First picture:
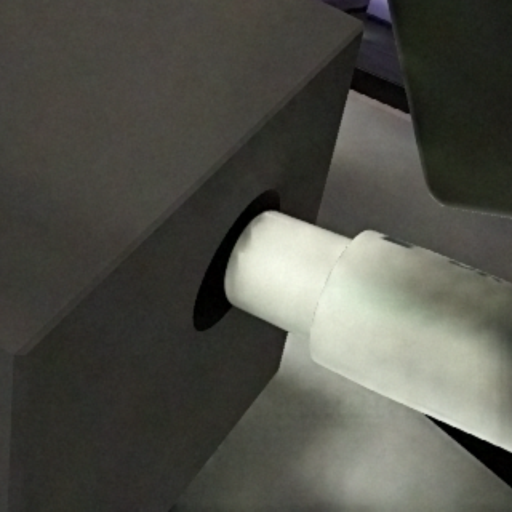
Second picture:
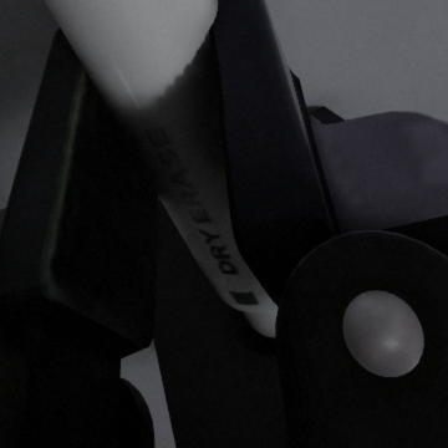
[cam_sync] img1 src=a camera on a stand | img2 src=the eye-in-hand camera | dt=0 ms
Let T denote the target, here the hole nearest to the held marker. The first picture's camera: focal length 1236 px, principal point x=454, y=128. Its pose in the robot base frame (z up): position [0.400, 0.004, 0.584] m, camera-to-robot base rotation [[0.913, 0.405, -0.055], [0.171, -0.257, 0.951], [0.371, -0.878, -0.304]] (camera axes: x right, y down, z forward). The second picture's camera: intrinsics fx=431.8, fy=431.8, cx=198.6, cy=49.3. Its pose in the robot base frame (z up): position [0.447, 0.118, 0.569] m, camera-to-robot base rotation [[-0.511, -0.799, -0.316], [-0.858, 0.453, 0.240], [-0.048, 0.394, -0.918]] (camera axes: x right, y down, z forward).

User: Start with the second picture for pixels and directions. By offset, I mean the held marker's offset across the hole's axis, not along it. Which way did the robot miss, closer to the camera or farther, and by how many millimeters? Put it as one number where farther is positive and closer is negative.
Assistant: -1.5 mm
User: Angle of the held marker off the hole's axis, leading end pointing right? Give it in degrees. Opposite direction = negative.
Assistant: -1
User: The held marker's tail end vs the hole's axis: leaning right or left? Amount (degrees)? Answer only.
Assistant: Right, 1°
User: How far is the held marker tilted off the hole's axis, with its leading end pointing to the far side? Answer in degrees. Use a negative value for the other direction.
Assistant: 8
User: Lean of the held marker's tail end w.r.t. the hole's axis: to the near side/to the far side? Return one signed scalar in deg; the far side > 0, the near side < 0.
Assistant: -8
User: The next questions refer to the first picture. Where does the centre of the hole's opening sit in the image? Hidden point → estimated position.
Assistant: x=238, y=260
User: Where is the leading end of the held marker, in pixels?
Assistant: x=249, y=255
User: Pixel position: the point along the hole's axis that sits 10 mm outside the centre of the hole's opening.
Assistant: x=304, y=295
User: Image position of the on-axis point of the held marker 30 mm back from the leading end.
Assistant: x=458, y=343
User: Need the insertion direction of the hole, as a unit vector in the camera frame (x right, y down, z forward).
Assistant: [-0.88, -0.43, 0.18]
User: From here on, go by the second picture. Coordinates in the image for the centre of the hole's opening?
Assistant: x=277, y=300
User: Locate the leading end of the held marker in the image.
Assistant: x=277, y=303
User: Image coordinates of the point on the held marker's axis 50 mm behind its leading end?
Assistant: x=187, y=111
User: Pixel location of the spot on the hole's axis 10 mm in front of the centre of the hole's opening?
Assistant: x=259, y=266
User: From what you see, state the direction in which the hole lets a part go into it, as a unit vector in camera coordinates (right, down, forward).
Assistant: [0.40, 0.85, 0.34]
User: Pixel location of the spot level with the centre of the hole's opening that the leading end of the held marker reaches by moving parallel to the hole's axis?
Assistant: x=279, y=307
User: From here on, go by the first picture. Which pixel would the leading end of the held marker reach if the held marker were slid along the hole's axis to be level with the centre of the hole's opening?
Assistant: x=240, y=251
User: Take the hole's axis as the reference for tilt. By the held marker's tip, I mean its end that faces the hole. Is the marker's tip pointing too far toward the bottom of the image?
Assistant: Yes
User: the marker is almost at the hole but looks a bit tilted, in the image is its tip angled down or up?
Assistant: its tip is angled down.
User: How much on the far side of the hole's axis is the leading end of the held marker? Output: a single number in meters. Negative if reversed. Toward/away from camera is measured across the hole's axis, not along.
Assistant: -0.0010
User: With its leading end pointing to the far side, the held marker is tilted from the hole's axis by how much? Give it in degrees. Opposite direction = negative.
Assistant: 7
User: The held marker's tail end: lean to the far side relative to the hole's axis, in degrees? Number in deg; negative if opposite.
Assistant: -7
